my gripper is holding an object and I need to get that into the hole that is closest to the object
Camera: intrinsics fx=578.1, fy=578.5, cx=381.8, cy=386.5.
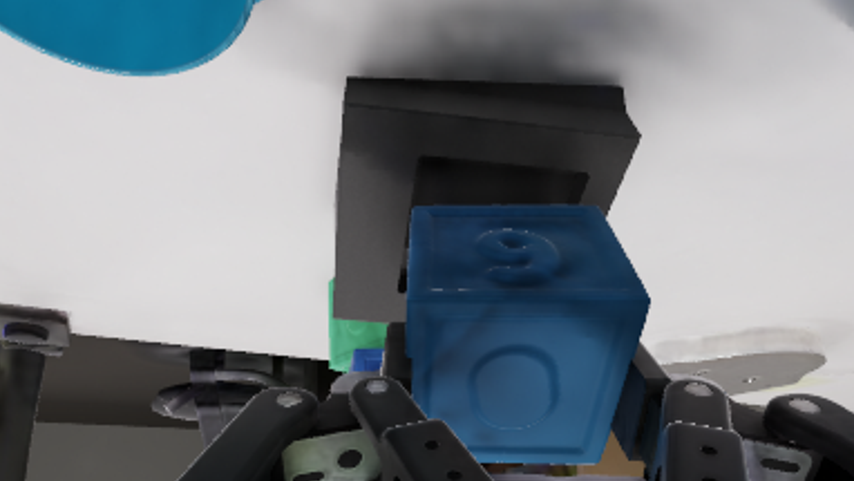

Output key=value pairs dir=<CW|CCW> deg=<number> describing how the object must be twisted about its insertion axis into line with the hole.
dir=CW deg=8
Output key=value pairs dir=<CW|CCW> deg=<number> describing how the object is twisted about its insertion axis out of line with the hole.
dir=CCW deg=8
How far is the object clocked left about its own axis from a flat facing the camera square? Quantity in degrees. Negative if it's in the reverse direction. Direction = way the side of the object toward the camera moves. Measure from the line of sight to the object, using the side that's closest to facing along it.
-15
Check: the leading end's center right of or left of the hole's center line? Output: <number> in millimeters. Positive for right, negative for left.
0.6
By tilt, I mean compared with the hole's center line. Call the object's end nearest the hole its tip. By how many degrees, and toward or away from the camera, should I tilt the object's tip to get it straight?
8 degrees, toward the camera.
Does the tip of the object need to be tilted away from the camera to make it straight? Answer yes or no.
no
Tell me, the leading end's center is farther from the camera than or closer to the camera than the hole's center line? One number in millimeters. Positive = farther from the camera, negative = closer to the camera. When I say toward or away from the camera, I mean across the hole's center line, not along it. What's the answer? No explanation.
-0.2
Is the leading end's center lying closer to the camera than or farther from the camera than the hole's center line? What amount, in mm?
0.2 mm closer
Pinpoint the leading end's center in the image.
(495, 284)
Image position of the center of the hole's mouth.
(485, 238)
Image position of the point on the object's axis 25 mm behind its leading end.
(503, 327)
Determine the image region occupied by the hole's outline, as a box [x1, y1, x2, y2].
[396, 153, 591, 306]
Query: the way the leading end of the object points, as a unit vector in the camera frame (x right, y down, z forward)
[0.06, -0.64, 0.77]
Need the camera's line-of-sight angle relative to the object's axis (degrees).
30
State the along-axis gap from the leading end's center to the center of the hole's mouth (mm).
27.0
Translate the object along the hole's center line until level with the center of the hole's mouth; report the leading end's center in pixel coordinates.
(486, 237)
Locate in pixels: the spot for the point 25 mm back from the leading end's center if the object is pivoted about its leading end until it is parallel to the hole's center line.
(504, 336)
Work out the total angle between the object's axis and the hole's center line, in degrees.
8
